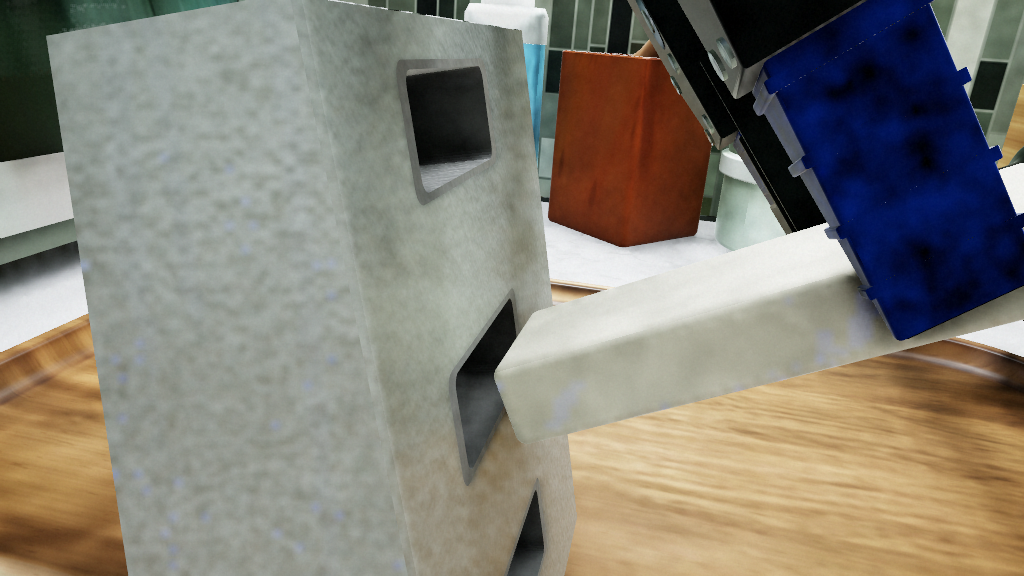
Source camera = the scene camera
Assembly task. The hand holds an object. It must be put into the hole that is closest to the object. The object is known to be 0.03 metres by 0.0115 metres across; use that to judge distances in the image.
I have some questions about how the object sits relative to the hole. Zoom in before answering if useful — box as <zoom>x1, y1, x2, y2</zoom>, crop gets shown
<zoom>390, 16, 950, 576</zoom>
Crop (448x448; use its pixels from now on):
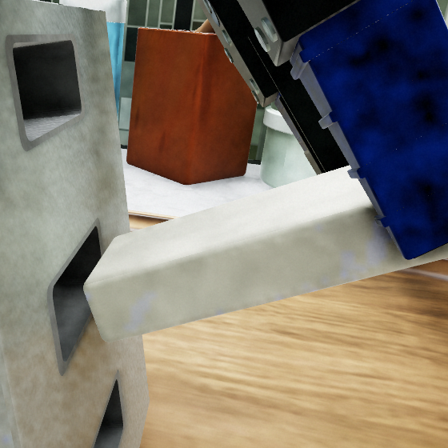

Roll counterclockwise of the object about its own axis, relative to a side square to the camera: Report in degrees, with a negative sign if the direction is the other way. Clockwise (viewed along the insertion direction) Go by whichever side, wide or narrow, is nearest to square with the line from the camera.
16

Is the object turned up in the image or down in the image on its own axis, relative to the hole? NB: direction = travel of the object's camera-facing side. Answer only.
Up

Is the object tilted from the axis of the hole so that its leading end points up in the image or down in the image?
Down

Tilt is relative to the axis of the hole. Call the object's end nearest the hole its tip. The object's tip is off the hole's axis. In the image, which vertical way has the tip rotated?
Down

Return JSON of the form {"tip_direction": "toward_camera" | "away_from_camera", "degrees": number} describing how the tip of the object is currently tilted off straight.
{"tip_direction": "away_from_camera", "degrees": 3}

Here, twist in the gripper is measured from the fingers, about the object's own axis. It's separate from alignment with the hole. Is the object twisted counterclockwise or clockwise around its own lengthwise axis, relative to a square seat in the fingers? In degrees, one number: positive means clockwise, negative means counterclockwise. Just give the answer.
-10

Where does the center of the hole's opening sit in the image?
(82, 286)

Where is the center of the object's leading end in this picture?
(107, 285)

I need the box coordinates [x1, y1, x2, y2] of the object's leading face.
[78, 236, 129, 347]

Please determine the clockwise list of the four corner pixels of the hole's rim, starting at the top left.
(96, 223), (104, 284), (63, 366), (51, 289)

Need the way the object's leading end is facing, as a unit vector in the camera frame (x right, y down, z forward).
[-0.92, 0.29, 0.27]

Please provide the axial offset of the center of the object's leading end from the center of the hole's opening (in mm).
4.9 mm

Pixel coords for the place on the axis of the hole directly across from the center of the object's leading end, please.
(107, 285)

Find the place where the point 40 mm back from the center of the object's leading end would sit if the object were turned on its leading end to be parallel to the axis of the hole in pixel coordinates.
(332, 280)

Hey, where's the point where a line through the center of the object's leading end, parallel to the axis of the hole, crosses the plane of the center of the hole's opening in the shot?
(82, 285)
